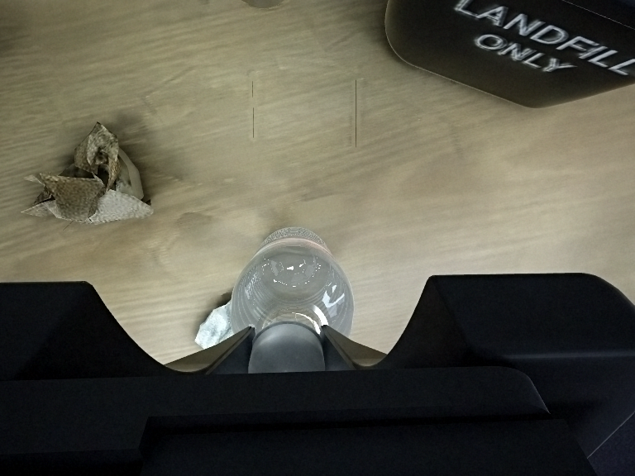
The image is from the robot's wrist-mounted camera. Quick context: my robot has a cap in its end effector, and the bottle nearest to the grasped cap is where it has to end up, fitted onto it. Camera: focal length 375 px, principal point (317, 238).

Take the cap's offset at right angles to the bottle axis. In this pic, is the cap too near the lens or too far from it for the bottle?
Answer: Too far
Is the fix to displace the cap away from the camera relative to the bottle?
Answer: No
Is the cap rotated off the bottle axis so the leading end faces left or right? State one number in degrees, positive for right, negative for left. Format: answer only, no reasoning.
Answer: 0
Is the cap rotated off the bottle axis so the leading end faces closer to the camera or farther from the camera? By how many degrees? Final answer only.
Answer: closer, 3°
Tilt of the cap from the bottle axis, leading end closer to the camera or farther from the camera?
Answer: closer
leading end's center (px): (287, 356)
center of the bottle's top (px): (292, 345)
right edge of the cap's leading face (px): (326, 356)
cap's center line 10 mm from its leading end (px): (286, 370)
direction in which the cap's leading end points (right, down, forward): [-0.06, -0.16, 0.99]
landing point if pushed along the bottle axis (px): (287, 351)
